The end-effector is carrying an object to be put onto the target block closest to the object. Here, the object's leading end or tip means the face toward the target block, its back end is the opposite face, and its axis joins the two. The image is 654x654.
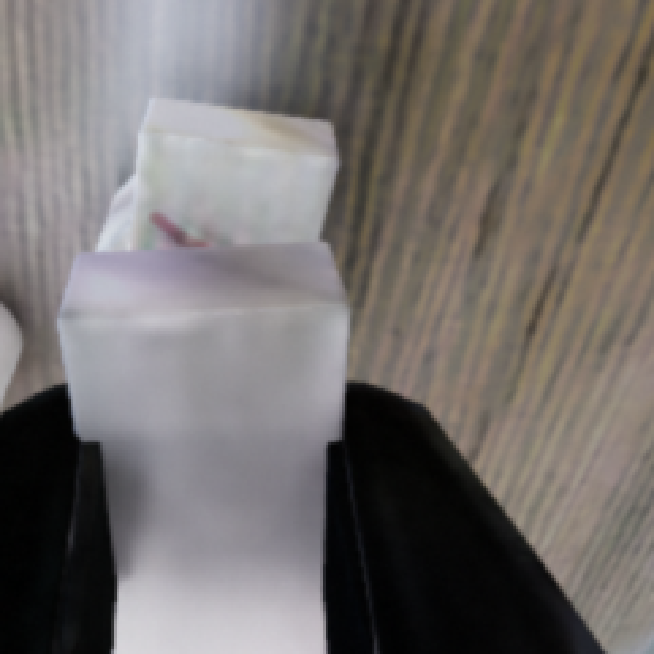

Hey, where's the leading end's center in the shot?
[209, 443]
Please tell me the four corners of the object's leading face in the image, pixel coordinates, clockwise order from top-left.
[75, 250], [328, 238], [311, 589], [123, 592]
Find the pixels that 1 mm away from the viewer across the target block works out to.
5.0
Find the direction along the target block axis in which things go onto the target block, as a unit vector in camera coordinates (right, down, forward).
[0.10, -0.59, 0.80]
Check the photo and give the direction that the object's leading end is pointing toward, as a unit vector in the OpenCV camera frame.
[0.04, -0.52, 0.85]
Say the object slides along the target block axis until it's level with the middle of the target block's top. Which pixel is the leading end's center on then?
[218, 317]
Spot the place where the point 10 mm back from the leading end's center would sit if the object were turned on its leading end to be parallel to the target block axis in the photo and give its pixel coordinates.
[205, 501]
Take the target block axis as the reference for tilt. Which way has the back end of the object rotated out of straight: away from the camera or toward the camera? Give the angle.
Toward the camera, 5°
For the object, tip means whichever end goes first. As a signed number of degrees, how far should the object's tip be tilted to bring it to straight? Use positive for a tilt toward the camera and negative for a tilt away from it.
+5°
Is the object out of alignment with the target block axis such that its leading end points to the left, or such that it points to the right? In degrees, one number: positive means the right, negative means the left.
-4
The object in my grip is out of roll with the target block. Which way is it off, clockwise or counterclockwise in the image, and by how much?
Counterclockwise, by 11°.
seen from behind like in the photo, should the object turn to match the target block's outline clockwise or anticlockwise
clockwise
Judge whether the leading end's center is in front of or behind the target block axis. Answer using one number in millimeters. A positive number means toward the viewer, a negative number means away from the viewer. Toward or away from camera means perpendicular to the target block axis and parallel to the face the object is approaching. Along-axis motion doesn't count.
-0.6
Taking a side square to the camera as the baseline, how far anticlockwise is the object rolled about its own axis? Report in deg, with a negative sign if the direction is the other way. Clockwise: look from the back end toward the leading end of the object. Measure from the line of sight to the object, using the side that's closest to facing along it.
1
